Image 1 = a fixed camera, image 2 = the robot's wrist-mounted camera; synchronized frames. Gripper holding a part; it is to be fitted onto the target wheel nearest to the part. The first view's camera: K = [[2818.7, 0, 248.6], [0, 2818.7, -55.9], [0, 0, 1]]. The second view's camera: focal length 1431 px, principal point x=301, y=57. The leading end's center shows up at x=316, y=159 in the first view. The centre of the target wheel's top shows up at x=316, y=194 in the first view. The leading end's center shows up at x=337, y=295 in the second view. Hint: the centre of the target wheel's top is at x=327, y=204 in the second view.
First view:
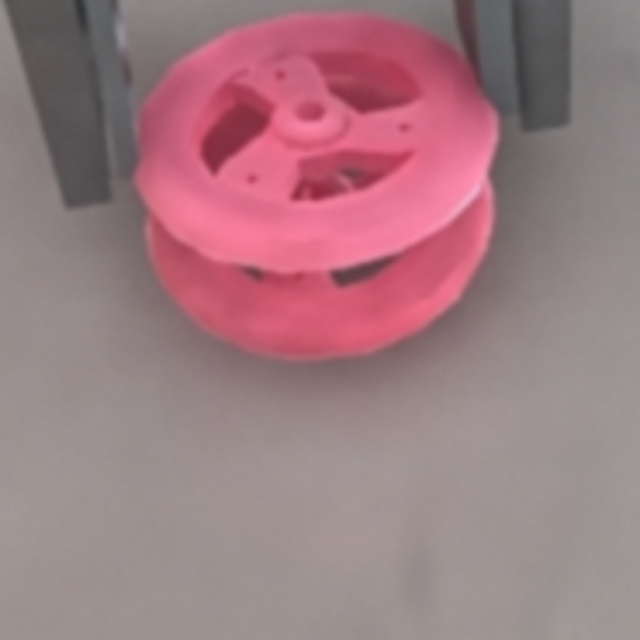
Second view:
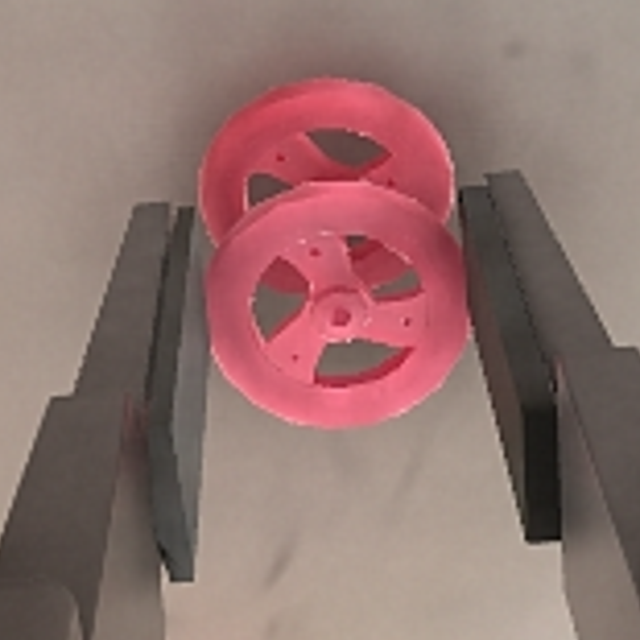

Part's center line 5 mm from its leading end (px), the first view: x=310, y=112
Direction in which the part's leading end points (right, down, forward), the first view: [0.12, 0.81, 0.58]
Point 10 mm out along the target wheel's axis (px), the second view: x=330, y=255
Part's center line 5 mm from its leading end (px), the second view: x=339, y=317
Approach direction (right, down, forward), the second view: [-0.03, -0.49, 0.87]
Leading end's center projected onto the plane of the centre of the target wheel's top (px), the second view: x=332, y=239
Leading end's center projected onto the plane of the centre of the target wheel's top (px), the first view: x=327, y=239
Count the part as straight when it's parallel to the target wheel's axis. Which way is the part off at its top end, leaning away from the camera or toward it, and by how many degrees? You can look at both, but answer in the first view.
Away from the camera, 9°
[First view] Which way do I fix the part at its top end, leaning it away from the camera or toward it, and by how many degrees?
Toward the camera, 9°
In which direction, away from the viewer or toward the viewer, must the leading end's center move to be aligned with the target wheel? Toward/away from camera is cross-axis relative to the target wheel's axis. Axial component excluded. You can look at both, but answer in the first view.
Away
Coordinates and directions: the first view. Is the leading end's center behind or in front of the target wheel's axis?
In front
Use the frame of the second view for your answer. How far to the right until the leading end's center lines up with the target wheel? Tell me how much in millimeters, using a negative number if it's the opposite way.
0
